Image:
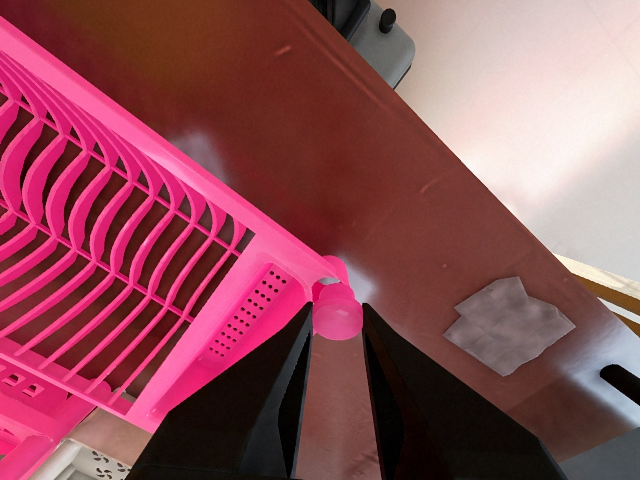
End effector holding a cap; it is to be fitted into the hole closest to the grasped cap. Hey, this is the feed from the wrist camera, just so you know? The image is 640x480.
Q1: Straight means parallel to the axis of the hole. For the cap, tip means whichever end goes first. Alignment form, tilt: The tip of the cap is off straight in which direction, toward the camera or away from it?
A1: The tip is off straight by 9° toward the camera.

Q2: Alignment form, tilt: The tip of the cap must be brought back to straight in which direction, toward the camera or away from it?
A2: The tip must be brought back 9° away from the camera.
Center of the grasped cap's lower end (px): (337, 297)
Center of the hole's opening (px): (328, 294)
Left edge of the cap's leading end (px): (319, 296)
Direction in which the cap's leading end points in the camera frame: [0.07, -0.44, 0.89]
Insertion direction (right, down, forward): [0.05, -0.30, 0.95]
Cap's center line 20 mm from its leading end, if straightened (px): (338, 318)
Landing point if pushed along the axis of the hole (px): (336, 294)
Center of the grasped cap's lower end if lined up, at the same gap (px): (328, 296)
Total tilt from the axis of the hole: 9 degrees
